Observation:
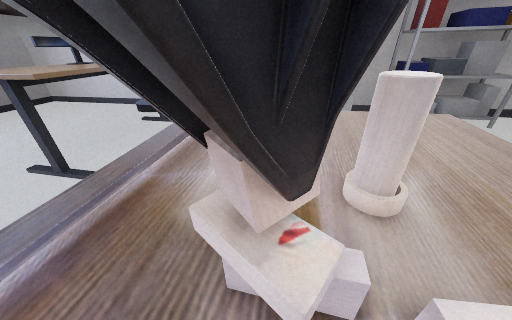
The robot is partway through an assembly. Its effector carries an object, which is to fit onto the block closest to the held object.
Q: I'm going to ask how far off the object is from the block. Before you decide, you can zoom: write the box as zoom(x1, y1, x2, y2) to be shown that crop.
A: zoom(180, 20, 480, 320)
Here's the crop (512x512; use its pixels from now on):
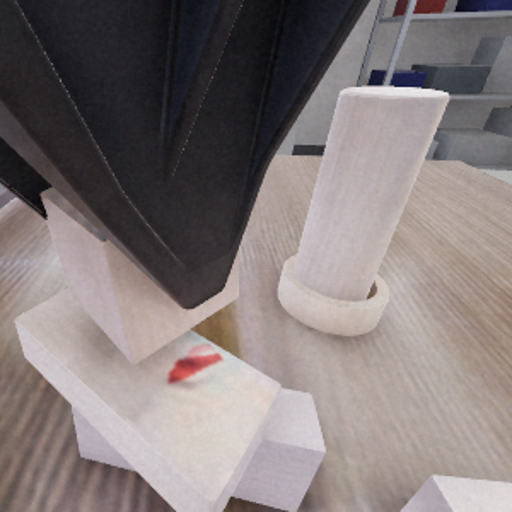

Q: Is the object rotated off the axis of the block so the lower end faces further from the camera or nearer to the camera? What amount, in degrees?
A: Further, 3°

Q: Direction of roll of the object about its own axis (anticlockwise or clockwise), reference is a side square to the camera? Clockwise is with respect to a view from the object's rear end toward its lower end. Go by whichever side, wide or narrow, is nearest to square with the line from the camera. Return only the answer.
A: Anticlockwise

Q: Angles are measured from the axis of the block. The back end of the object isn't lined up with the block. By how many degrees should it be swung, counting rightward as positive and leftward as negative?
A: +9°

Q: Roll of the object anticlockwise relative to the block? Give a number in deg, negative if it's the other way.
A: -12

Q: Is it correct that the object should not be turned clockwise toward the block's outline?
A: Yes

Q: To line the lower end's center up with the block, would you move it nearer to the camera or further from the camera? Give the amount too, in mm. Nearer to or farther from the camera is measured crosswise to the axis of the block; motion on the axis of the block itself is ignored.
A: Nearer, 8.7 mm

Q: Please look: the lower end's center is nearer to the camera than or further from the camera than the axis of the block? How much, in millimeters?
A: Further, 8.7 mm

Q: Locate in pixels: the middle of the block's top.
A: [133, 347]

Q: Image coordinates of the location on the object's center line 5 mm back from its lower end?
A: [146, 280]

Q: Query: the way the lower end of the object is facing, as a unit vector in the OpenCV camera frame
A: [0.18, 0.83, 0.54]

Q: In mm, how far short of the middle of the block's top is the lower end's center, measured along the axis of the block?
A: 8.5 mm

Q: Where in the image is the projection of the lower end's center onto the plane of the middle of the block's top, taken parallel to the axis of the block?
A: [149, 321]

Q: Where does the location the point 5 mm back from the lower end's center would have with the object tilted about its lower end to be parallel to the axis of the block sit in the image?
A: [149, 279]

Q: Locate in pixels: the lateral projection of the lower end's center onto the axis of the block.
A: [133, 320]
